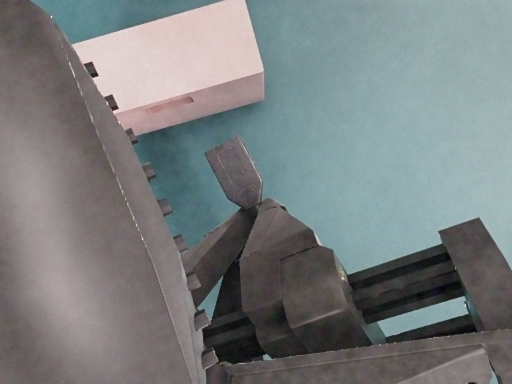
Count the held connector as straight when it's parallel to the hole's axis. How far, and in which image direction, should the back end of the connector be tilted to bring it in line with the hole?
12° to the left
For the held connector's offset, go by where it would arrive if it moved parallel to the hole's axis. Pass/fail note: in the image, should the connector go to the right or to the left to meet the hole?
To the left
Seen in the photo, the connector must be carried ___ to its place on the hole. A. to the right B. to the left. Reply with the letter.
B
